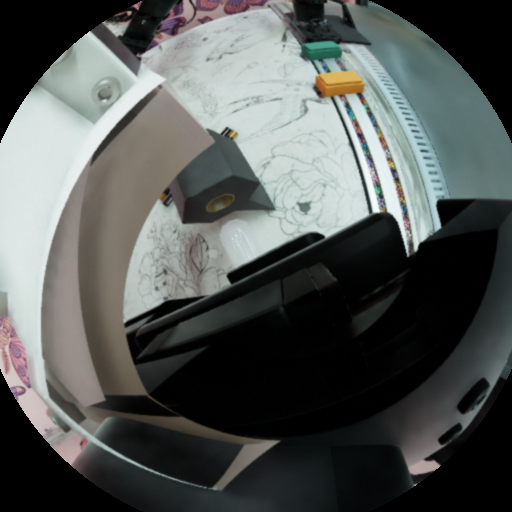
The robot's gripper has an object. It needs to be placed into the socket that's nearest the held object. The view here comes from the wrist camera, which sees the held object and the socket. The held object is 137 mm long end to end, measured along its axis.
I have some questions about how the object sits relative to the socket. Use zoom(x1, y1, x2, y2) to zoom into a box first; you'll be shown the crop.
zoom(150, 130, 290, 270)
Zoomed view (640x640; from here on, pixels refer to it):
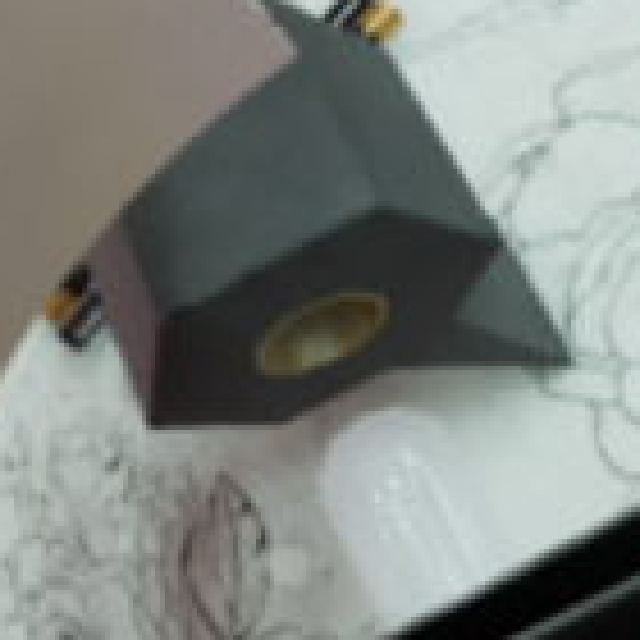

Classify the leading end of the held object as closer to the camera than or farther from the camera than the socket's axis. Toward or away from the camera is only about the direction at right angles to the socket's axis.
Closer

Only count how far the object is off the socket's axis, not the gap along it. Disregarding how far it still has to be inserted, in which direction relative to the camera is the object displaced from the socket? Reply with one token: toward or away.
toward

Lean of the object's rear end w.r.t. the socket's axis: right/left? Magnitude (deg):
Right, 1.0 deg

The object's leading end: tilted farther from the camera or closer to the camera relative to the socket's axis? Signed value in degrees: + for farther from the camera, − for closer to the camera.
-6.9

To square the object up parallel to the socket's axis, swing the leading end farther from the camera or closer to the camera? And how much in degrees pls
Farther, 6.9 deg

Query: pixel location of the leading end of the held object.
(363, 421)

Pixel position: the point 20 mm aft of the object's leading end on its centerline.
(435, 565)

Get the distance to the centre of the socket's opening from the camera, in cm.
13.5 cm

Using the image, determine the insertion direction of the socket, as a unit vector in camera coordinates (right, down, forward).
[-0.44, -0.89, 0.11]

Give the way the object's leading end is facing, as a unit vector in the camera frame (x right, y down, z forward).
[-0.45, -0.89, -0.01]

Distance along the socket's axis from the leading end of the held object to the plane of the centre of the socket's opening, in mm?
22 mm

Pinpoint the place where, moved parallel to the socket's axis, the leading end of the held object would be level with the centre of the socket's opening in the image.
(297, 284)
